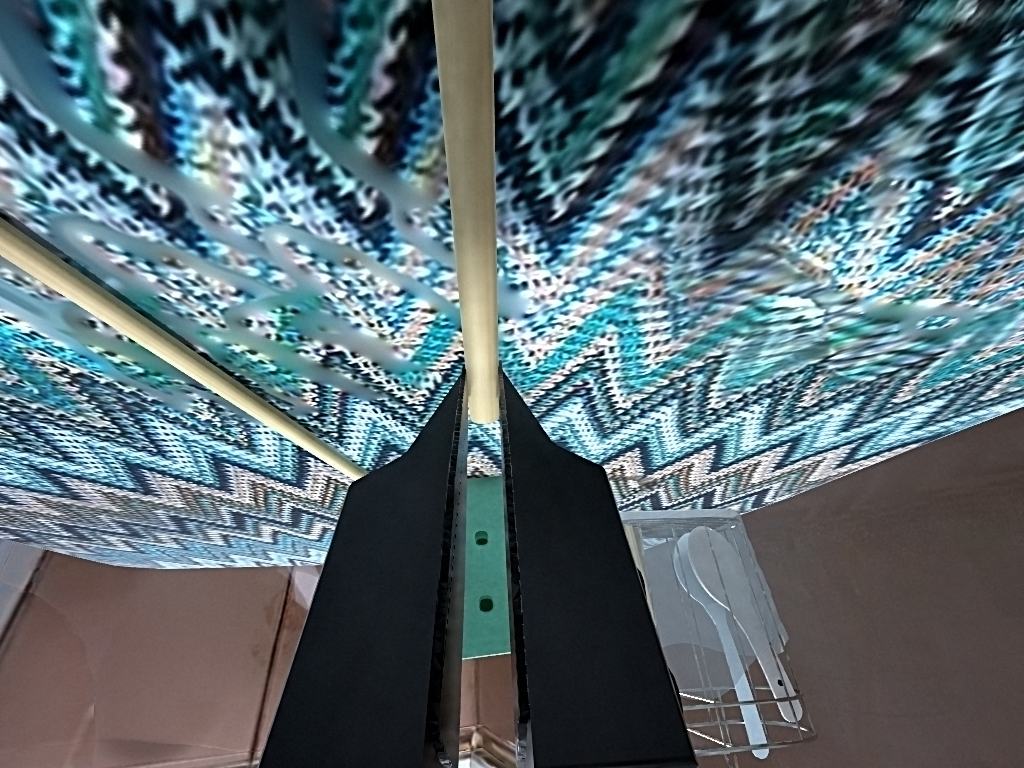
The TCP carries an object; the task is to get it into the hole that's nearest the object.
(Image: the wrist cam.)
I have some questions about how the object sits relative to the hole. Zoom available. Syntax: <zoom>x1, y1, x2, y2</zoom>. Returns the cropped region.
<zoom>290, 250, 650, 610</zoom>
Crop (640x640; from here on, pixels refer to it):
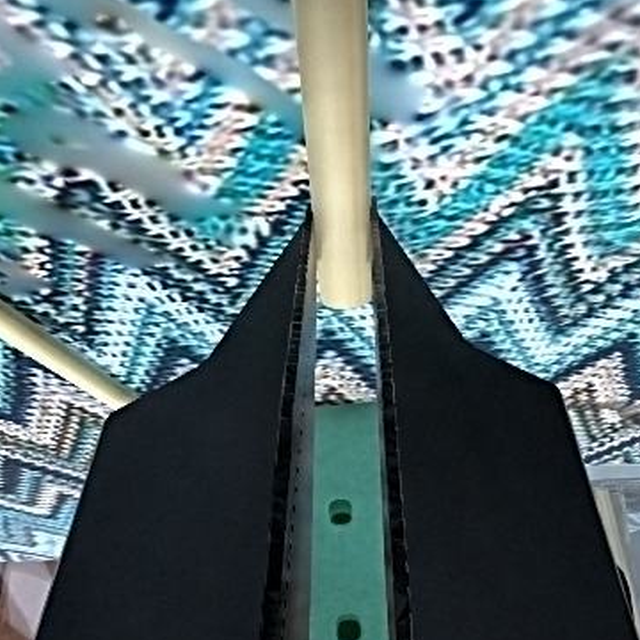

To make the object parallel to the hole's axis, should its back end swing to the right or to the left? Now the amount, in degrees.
2.0° right

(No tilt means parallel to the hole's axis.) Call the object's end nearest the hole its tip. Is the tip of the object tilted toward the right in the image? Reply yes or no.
yes

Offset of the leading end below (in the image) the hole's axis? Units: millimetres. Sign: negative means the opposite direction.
6.2

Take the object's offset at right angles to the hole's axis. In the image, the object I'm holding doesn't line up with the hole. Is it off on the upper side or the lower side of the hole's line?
lower

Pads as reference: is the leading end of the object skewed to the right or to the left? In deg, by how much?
0.0°

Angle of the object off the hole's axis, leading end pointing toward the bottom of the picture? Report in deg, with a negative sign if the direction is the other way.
16.3

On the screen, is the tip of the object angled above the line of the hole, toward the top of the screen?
No
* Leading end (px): (346, 295)
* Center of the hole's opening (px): (340, 511)
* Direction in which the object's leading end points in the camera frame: [-0.01, 0.74, 0.67]
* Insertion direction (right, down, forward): [-0.04, 0.52, 0.85]
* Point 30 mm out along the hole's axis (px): (338, 488)

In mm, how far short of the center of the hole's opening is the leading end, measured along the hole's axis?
Can't tell exactly from nearly end-on: probably 139 to 164 mm. A look from the side would settle it.
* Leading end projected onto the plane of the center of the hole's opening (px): (352, 533)
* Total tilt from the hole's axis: 16.4°
